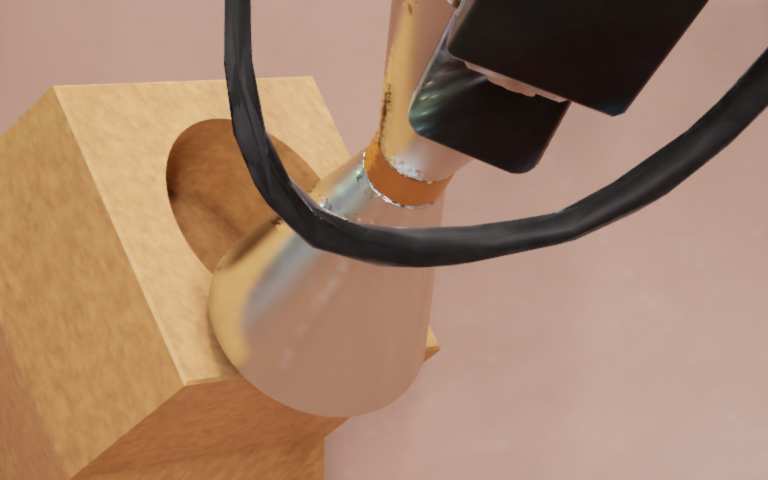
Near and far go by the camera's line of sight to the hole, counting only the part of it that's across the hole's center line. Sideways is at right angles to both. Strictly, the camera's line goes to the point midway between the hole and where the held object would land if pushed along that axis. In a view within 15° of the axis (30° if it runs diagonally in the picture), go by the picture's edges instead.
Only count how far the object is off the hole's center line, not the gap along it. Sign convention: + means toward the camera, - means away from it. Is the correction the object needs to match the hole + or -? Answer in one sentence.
The correction is -.
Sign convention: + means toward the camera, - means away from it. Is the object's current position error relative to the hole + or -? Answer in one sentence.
The error is +.
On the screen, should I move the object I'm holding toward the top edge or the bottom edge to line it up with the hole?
top
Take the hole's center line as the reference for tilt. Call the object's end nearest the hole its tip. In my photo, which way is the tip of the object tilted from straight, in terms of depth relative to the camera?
Away from the camera
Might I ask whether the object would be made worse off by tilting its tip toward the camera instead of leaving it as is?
No
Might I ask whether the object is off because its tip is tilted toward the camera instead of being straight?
No
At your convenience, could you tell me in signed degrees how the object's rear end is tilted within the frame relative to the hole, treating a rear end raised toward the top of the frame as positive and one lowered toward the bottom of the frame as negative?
+13.2°
